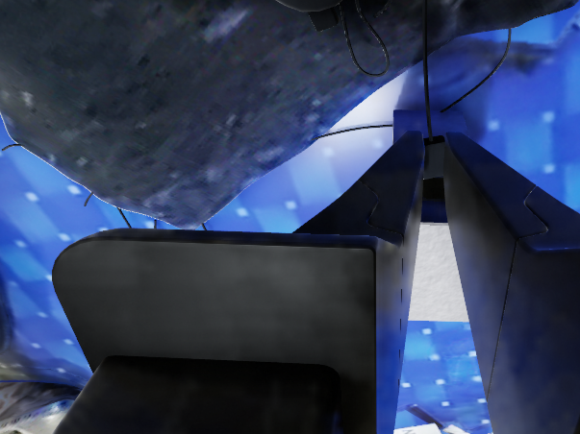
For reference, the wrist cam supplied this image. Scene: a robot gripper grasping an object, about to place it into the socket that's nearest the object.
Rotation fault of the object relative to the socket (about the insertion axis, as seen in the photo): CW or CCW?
CCW

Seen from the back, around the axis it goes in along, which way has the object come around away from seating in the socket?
Counterclockwise

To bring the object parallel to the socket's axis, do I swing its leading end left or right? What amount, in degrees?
0°

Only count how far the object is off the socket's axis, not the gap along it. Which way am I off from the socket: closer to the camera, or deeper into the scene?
Closer to the camera.

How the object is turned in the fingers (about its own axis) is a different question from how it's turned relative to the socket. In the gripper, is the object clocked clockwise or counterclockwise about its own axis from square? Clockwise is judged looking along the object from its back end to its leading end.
Counterclockwise

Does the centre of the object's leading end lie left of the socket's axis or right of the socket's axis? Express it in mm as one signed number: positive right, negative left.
-3.5

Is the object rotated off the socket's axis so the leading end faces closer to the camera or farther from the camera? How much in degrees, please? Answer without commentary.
Closer, 1°

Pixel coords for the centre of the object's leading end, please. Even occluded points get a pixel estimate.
(432,174)

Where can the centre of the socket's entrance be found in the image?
(444,188)

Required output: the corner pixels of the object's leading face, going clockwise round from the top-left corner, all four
(417,174), (441,169), (446,175), (422,181)

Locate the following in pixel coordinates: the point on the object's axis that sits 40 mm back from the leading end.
(442,28)

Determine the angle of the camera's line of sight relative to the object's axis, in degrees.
54°

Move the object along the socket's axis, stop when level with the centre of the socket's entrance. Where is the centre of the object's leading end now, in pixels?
(430,190)

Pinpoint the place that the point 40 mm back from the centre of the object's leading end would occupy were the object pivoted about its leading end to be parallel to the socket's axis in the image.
(443,29)

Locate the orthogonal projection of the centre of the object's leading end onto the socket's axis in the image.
(445,172)

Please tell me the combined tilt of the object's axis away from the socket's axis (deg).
1°
